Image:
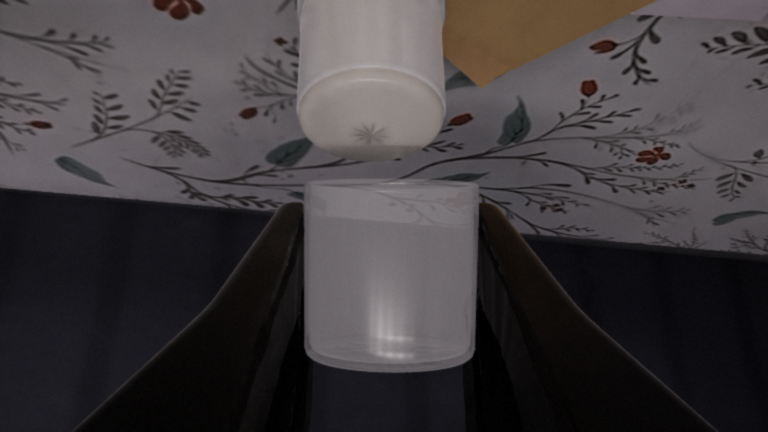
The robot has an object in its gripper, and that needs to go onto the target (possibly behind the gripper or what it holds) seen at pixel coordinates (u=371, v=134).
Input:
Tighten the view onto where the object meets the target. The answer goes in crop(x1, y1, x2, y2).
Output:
crop(150, 2, 580, 432)
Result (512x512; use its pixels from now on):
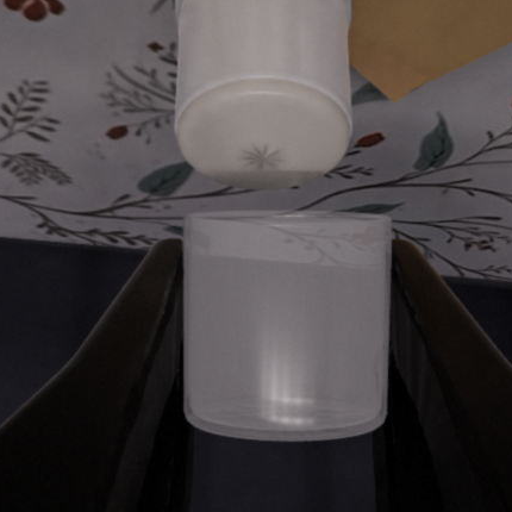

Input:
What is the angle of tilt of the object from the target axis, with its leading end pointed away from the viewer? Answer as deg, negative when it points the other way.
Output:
-26

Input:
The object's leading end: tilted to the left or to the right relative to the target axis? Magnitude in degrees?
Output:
1° right

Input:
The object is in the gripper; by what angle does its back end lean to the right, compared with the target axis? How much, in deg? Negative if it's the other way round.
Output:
-1
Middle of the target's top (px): (263, 158)
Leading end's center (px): (287, 217)
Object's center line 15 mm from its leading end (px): (286, 337)
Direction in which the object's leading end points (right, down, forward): [0.01, -1.00, 0.01]
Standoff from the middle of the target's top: 8.6 mm
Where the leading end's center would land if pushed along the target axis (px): (286, 159)
